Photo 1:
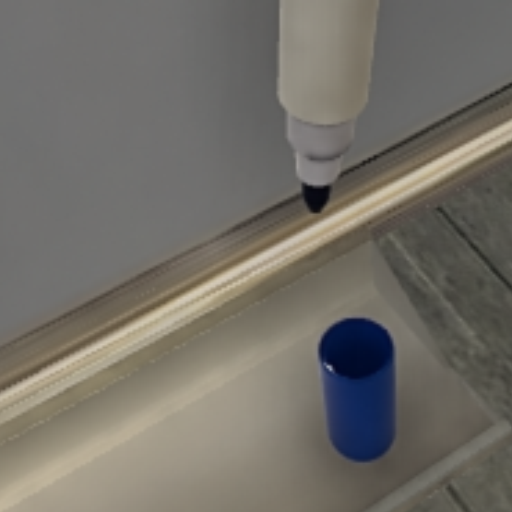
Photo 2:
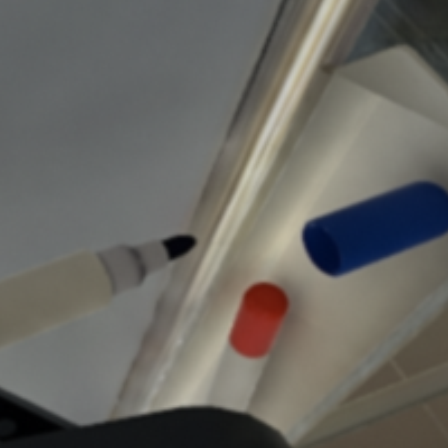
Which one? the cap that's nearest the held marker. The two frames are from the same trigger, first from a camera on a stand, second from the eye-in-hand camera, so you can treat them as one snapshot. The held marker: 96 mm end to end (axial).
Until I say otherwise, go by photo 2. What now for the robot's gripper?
Tilt the held marker's back end 6.2° away from the camera, pivoting on its leading end. Move the held marker 9.8 mm down in the image and 2.3 mm toward the camera. Then slide it straight in.
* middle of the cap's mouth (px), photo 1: (355, 348)
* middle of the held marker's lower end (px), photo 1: (315, 210)
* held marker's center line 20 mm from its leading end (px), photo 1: (322, 97)
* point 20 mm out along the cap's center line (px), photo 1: (351, 258)
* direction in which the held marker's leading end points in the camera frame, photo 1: [-0.03, 0.78, 0.63]
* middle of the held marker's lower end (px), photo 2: (195, 239)
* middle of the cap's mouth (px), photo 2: (321, 249)
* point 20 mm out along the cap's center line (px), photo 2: (219, 290)
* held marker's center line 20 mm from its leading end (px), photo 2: (96, 277)
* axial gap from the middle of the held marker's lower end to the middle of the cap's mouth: 18.8 mm
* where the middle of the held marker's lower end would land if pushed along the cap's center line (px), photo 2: (288, 201)
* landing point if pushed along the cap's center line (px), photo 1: (322, 295)
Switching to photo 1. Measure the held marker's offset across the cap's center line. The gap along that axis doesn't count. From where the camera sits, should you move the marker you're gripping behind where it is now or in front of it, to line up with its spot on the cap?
In front
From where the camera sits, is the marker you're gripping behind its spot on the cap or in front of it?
Behind
